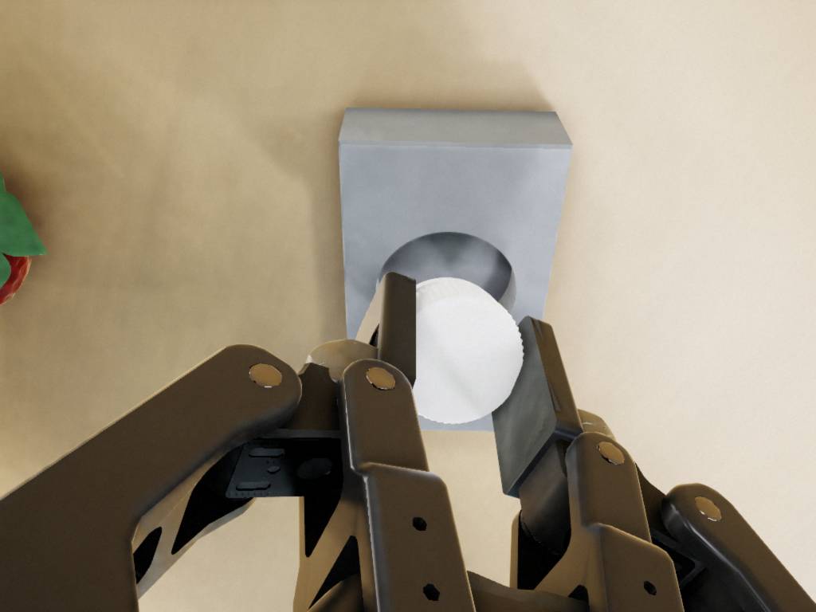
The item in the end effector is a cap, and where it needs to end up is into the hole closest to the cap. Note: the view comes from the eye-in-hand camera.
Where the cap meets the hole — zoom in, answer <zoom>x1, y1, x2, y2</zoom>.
<zoom>320, 120, 640, 440</zoom>
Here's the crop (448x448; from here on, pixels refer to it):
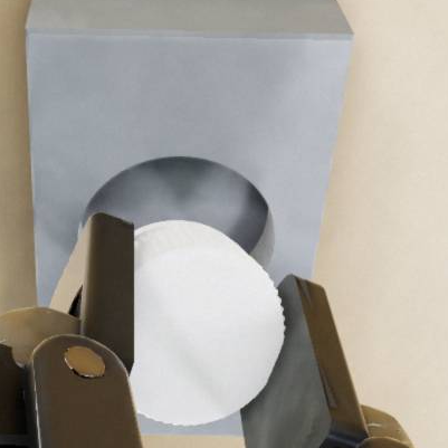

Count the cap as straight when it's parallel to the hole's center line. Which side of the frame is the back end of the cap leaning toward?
Right

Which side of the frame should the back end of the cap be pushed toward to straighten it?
Left

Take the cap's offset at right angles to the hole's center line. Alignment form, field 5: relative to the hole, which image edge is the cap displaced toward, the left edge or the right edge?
Left edge

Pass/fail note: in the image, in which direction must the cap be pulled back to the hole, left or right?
Right

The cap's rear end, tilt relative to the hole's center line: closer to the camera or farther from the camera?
Closer

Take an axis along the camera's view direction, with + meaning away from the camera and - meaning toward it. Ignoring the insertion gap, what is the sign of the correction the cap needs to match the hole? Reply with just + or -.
-
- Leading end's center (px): [173, 309]
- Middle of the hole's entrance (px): [176, 243]
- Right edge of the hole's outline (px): [275, 236]
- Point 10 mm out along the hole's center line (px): [178, 275]
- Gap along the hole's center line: 15.8 mm
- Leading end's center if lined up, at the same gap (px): [180, 295]
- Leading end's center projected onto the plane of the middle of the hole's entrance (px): [169, 256]
